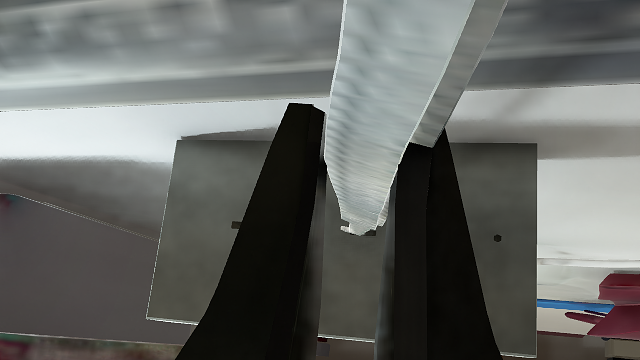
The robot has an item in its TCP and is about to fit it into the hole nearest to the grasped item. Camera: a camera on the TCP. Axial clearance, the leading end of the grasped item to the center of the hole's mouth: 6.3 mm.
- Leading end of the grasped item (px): (351, 231)
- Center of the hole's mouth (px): (363, 231)
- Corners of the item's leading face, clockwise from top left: (342, 226), (361, 232), (360, 236), (341, 230)
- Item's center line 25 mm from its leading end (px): (352, 222)
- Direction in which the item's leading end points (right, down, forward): [0.04, 0.18, 0.98]
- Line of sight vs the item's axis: 6°
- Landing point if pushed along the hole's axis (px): (355, 235)
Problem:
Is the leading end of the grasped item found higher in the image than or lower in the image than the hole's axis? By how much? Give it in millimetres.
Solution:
1.2 mm lower
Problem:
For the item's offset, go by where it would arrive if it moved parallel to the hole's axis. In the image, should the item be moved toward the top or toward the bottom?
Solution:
Top
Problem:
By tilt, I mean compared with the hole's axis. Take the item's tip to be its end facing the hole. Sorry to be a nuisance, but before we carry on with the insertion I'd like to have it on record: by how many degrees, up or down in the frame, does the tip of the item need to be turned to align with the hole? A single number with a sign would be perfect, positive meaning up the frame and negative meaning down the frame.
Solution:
-7°
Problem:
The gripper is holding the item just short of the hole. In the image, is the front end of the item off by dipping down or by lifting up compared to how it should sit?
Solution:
up
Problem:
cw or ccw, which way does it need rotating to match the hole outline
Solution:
ccw
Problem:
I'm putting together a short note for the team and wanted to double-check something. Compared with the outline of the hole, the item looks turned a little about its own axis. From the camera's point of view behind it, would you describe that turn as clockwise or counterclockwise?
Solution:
Clockwise
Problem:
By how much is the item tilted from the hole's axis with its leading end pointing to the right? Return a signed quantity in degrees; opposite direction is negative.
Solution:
-12
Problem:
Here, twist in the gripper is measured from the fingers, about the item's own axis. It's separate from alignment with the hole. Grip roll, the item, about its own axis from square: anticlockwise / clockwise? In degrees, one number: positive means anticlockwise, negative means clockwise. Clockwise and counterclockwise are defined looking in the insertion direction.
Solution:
-12
